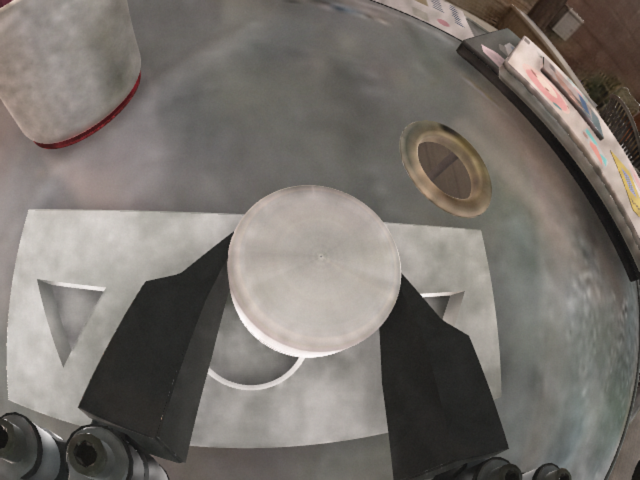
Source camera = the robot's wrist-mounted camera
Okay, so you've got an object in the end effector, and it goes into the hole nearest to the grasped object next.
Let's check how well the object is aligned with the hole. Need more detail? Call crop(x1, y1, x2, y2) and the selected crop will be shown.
crop(90, 70, 460, 440)
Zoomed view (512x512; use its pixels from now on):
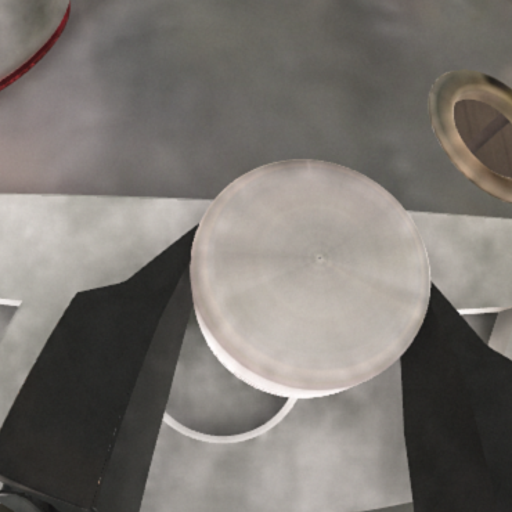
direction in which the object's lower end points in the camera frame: [-0.21, 0.43, 0.88]
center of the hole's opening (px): (220, 356)
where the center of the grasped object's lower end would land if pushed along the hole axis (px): (284, 309)
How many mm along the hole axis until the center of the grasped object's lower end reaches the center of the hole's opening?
Can't tell exactly from nearly end-on: probably 15 to 26 mm. A side view would settle it.
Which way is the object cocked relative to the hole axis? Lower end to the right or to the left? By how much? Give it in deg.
1° right
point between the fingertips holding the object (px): (309, 243)
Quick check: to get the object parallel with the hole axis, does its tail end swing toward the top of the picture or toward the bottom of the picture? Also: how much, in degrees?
6° down
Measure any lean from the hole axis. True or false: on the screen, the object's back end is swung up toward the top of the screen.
True
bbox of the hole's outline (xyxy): [133, 270, 306, 443]
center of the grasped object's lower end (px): (300, 292)
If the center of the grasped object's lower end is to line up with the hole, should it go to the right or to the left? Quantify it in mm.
16 mm left
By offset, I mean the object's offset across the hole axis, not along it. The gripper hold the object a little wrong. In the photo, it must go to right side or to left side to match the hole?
Left side
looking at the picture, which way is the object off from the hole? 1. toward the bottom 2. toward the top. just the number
2
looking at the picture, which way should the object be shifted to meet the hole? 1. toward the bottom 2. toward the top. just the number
1
